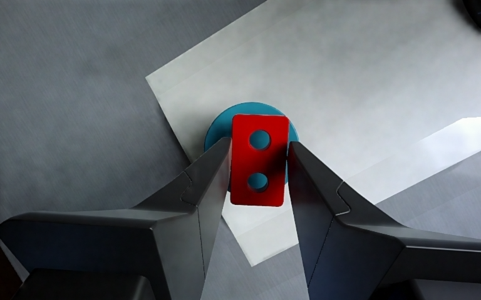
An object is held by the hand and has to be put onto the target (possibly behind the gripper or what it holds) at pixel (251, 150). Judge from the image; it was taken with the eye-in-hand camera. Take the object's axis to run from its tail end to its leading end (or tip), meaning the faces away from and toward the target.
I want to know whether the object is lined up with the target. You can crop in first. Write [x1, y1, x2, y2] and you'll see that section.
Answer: [140, 30, 330, 220]
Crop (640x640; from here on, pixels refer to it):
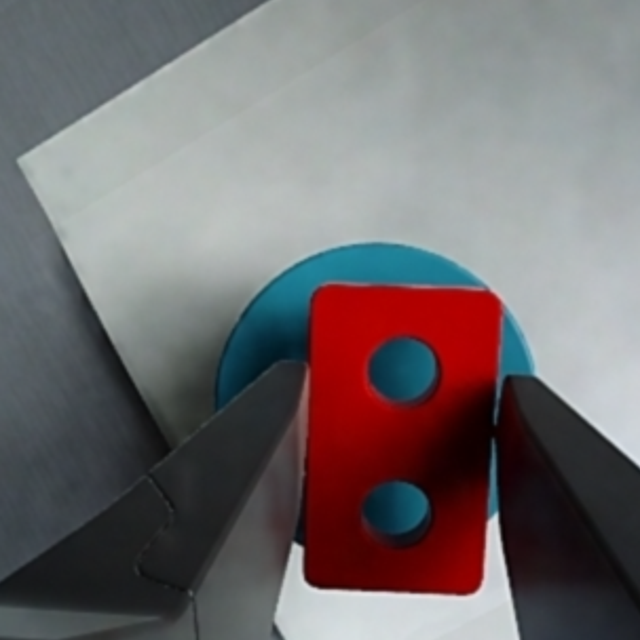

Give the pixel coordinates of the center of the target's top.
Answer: (374, 407)

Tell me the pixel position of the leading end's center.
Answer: (397, 434)

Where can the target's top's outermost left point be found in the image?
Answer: (211, 406)

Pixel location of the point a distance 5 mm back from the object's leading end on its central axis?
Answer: (398, 442)

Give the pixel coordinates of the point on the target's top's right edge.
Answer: (541, 408)

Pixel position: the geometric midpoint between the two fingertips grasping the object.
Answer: (394, 401)

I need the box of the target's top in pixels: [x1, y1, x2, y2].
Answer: [213, 241, 539, 566]

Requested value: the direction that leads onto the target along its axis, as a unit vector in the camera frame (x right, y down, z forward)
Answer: [0.06, -0.09, 0.99]

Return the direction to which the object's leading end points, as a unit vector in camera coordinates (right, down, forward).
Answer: [0.03, -0.19, 0.98]

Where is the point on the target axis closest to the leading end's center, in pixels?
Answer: (372, 414)

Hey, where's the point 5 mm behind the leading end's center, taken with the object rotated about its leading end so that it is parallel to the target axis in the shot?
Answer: (397, 439)

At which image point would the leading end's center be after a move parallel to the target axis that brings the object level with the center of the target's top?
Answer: (396, 425)

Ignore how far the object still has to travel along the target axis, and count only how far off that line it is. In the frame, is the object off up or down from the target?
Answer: down

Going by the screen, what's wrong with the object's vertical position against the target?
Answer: It's low

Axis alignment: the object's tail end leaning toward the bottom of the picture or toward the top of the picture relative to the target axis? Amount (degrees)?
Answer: 5.6 deg down

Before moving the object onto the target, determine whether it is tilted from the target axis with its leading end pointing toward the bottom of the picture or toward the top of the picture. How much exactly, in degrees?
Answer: 5.6 deg up

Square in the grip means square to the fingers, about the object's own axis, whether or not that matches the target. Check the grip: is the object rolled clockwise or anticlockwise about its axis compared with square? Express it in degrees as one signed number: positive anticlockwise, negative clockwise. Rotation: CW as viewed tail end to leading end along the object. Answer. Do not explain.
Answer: 0.9
